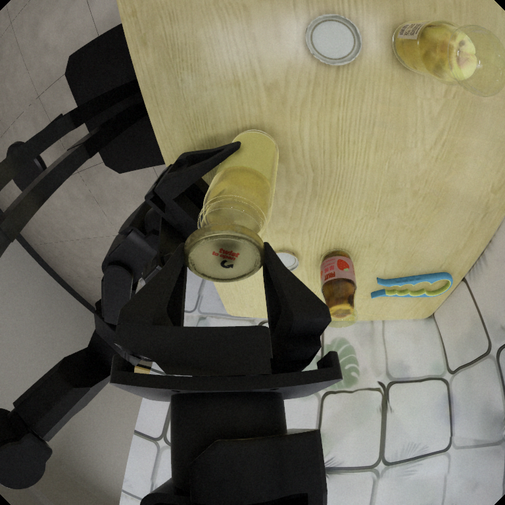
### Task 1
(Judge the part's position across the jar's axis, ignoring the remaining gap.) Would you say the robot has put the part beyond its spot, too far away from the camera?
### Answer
Yes
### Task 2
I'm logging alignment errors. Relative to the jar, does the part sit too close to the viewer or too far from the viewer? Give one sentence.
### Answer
It sits too far from the viewer.
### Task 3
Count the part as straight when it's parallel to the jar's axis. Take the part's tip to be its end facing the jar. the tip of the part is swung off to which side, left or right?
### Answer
left
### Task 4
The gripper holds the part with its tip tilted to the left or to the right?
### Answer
The tip is tilted to the left.
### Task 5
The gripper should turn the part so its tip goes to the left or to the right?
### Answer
So the tip goes to the right.
